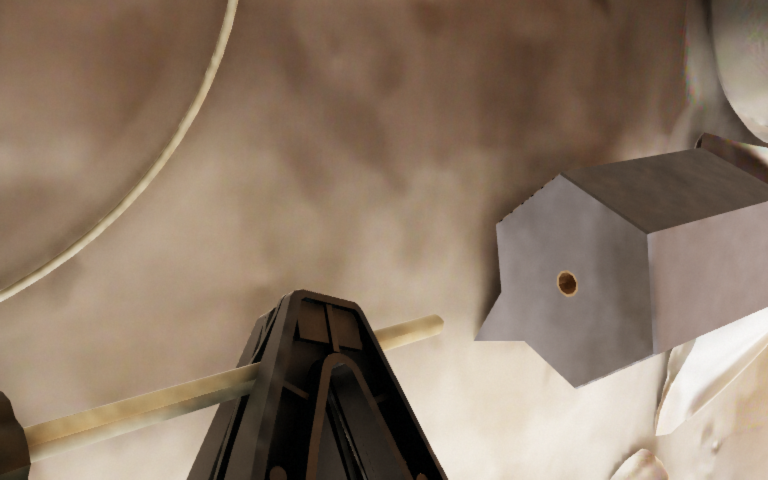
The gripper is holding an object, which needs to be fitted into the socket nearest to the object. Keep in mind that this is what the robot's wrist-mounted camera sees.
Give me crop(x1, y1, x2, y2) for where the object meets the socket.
crop(290, 110, 660, 480)
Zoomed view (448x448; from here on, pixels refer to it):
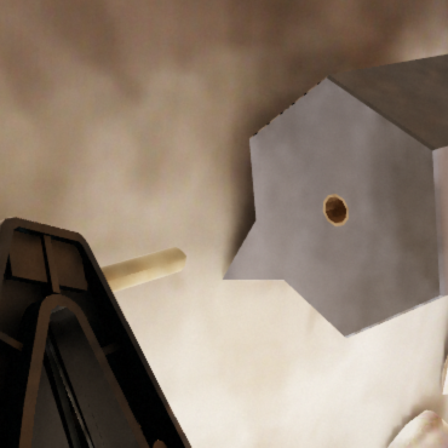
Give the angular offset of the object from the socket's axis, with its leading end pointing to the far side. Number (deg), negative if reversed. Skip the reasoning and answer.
15
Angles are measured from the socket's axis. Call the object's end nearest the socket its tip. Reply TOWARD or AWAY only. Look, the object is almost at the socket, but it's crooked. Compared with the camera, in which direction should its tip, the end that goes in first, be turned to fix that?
TOWARD
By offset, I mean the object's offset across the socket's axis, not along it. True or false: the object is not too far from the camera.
False
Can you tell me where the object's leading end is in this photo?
(186, 255)
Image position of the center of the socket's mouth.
(335, 210)
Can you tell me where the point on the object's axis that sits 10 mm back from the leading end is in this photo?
(146, 267)
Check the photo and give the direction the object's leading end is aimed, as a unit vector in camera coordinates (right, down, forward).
[0.65, -0.09, 0.75]
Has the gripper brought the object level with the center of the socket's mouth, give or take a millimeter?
no
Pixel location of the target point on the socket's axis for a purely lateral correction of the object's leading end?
(201, 250)
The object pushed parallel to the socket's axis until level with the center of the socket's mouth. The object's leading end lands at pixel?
(319, 215)
